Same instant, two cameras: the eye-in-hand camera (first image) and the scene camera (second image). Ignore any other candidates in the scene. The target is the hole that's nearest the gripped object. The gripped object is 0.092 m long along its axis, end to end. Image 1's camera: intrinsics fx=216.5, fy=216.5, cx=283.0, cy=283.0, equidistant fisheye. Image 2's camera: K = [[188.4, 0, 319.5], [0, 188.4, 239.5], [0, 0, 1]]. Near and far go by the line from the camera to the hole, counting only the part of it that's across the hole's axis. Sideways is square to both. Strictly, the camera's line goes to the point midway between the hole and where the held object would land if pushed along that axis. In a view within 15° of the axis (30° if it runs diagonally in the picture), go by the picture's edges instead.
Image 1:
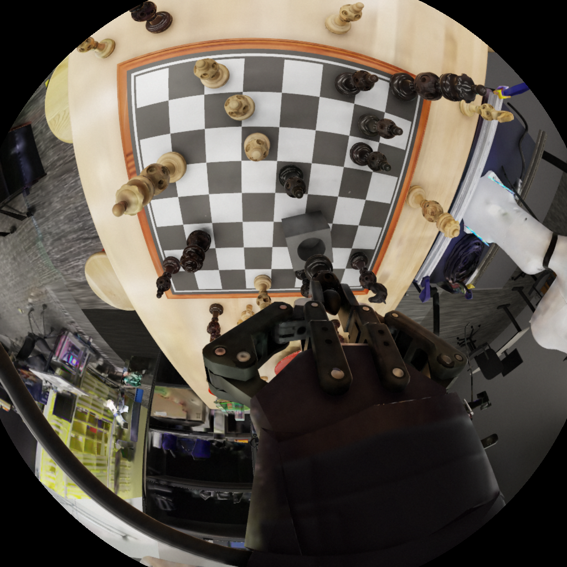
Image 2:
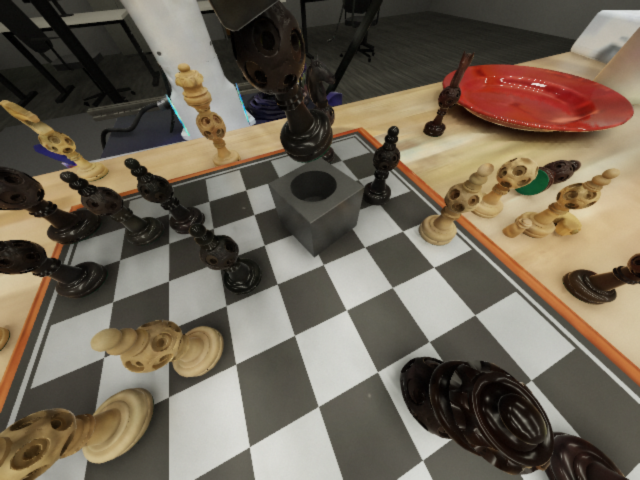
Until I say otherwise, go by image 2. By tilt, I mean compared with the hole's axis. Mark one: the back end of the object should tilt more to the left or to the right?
right
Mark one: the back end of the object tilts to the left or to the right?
left
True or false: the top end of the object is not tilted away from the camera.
True
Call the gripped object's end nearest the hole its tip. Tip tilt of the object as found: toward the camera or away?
As found, the tip is tilted 14° away from the camera.
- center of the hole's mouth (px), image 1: (311, 250)
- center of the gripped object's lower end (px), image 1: (317, 267)
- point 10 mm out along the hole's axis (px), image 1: (313, 255)
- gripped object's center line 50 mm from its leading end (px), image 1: (325, 288)
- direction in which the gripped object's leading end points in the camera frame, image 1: [0.02, -0.42, 0.91]
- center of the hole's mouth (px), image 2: (313, 185)
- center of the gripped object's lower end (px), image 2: (309, 143)
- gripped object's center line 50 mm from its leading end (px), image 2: (264, 35)
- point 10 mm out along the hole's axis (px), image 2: (312, 173)
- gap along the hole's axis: 32 mm
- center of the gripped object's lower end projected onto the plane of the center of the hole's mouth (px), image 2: (312, 185)
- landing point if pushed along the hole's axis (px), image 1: (311, 249)
